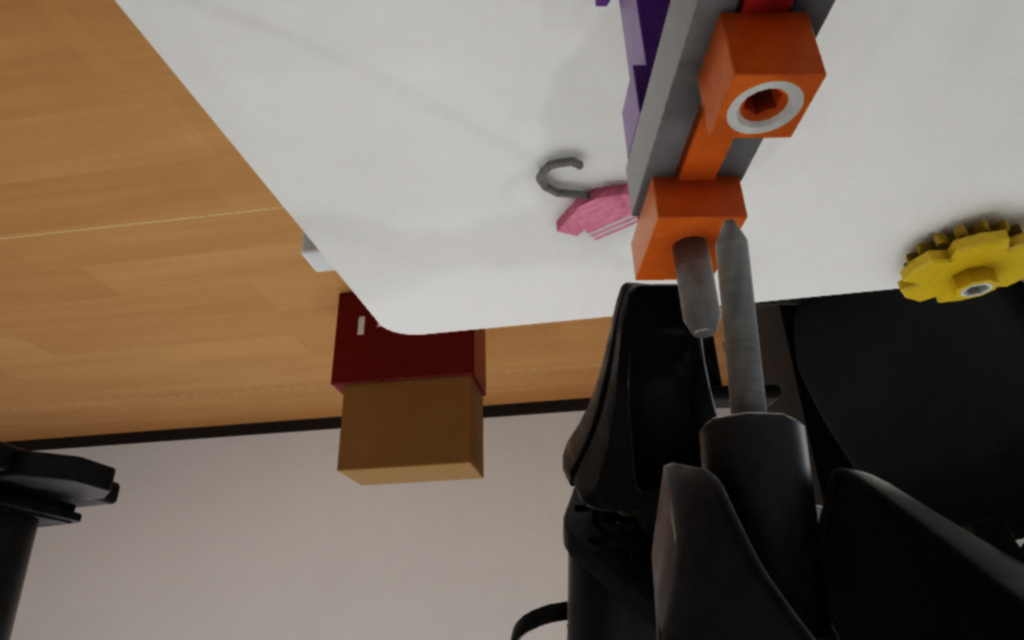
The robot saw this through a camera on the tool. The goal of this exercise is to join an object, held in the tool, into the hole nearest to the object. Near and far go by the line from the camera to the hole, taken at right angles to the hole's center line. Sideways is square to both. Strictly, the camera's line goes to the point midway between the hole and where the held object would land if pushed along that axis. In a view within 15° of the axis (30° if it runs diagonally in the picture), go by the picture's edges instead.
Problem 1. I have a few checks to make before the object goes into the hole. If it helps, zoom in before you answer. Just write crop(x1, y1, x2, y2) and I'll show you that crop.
crop(480, 0, 880, 400)
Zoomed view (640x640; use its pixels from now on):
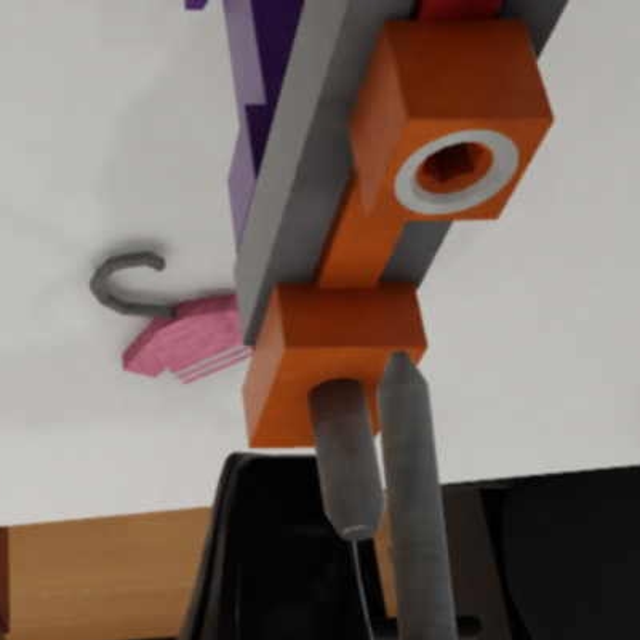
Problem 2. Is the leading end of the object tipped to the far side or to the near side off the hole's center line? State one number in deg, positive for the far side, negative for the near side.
-2
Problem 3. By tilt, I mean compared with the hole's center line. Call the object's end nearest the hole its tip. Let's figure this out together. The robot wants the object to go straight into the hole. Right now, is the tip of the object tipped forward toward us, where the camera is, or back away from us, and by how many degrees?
Forward toward us, 2 degrees.
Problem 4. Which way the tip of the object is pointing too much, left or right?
It points too much to the right.
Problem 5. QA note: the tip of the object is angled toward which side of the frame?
Right
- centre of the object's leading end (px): [398, 353]
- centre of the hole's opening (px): [455, 174]
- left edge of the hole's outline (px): [414, 186]
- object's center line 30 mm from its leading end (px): [422, 587]
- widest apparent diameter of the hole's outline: 87 px
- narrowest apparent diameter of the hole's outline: 51 px
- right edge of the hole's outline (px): [498, 161]
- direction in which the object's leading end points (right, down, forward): [0.03, -0.93, 0.38]
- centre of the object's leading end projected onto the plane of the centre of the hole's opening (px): [368, 203]
